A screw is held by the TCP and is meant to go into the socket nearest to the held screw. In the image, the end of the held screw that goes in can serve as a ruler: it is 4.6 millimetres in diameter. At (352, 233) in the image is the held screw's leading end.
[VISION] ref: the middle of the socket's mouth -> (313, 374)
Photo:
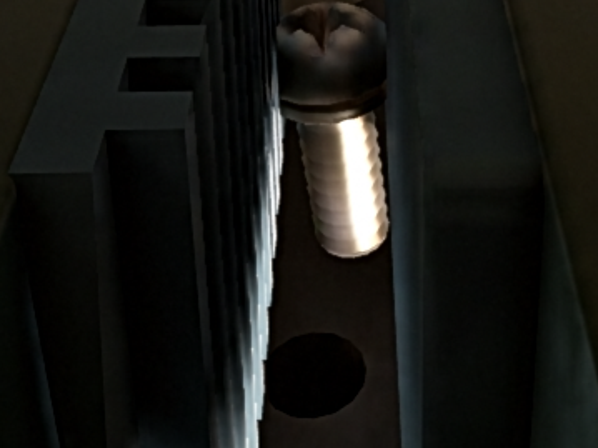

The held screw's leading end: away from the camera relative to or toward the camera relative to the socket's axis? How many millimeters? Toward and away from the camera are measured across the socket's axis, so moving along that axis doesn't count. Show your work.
Leading end at (352, 233), socket at (313, 374)
Gap along the axis ≈ 12.8 mm
Pushed straight in, it lands at (370, 361)
Its miss has a component of 2.8 px away from the camera
Scale that way ≈ 11.66 px/mm
Offset = 2.8 / 11.66 = 0.2 mm
So: 0.2 mm away

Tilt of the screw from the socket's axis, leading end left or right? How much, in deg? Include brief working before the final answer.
Leading end at (352, 233)
10 mm back along its center line: (334, 110)
If it were straight, that would be at (336, 115)
The difference has a component of 1.7 px left
At about 17.13 px/mm, that's 1.7 / 17.13 = 0.1 mm
Its back end leans asin(0.1 / 10) = 1° that way, so its leading end points right
So: 1 deg right

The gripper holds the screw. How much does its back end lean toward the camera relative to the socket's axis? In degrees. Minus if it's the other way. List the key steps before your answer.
If it were straight, the screw would be seen about 44° from end-on
It's seen about 47° from end-on
Its back end leans 47 - 44 = 3° away from the camera, so its leading end points toward the camera
So: -3

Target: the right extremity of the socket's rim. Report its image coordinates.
(366, 364)

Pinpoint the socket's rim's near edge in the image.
(319, 417)

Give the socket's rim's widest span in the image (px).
107

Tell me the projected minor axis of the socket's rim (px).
84

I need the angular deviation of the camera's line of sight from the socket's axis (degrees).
38

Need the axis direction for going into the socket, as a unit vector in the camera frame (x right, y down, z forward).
[0.06, 0.77, 0.64]

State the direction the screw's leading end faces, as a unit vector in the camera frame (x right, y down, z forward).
[0.08, 0.80, 0.60]

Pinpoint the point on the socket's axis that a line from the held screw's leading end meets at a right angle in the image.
(290, 246)

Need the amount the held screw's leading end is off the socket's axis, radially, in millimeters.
4.0
